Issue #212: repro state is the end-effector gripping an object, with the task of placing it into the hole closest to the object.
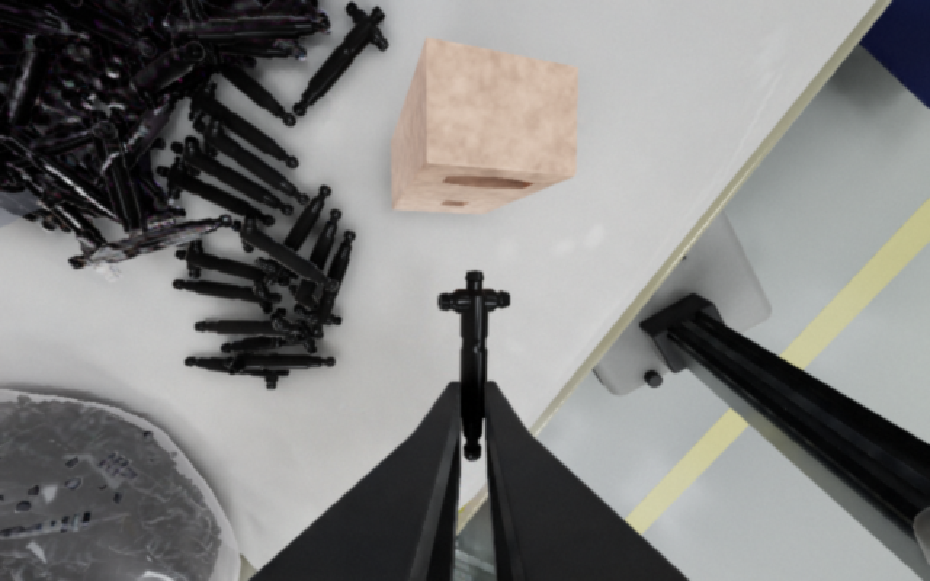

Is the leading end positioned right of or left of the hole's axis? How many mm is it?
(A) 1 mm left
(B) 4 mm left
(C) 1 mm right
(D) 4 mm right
B
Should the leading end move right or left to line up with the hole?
Right
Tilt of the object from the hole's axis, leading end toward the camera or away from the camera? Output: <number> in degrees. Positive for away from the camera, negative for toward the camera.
-4
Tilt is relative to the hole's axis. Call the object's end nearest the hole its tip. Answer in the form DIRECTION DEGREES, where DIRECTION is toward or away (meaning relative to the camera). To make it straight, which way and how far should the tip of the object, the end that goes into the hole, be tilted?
away 4
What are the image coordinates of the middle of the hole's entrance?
(488, 182)
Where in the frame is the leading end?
(474, 270)
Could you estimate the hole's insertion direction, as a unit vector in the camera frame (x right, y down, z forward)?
[0.00, -1.00, -0.05]
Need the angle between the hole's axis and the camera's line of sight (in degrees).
77 degrees
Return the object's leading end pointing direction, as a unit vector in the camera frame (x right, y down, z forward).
[0.01, -0.99, -0.12]
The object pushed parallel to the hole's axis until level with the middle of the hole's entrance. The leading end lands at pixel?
(475, 182)
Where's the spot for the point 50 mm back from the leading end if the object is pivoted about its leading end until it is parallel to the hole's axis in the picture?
(474, 439)
